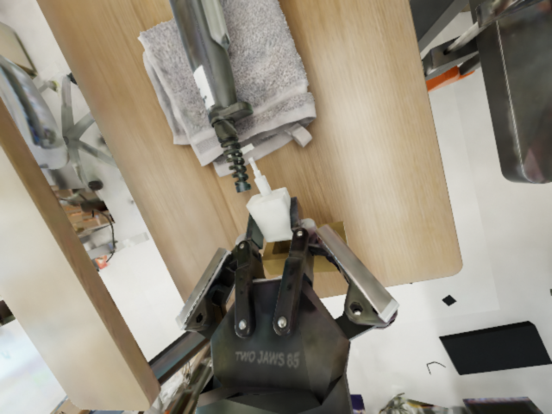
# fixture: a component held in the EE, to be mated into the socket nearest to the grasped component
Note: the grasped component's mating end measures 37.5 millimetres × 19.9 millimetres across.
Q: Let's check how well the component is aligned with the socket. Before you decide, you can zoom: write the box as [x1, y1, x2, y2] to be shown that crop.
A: [200, 120, 360, 280]
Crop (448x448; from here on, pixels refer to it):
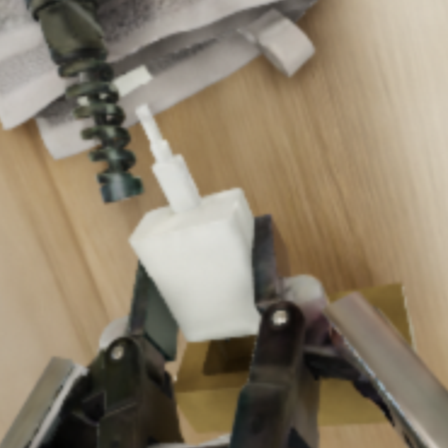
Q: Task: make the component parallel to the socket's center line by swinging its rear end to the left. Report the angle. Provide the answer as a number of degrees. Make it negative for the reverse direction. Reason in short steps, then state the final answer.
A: Leading end at [244, 335]
50 mm back along its center line: [191, 229]
If it were straight, that would be at [191, 232]
The difference has a component of 1.6 px to the right
At about 3.04 px/mm, that's 1.6 / 3.04 = 0.5 mm
Its rear end leans asin(0.5 / 50) = 1° that way, so its leading end points to the left
Answer: 1
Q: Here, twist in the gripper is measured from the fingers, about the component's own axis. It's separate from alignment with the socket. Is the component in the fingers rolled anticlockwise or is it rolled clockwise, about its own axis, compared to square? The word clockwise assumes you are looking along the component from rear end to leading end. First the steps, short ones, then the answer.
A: Across its leading end, its midline runs from [227, 337] to [261, 333]
Square in the fingers, that would run from [227, 339] to [262, 332]
So it's rolled about 7° clockwise
Answer: clockwise
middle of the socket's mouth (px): [251, 349]
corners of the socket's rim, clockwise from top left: [211, 334], [301, 322], [298, 366], [200, 376]
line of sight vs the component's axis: 50 degrees
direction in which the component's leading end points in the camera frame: [0.38, 0.80, 0.47]
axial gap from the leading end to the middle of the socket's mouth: 9.8 mm
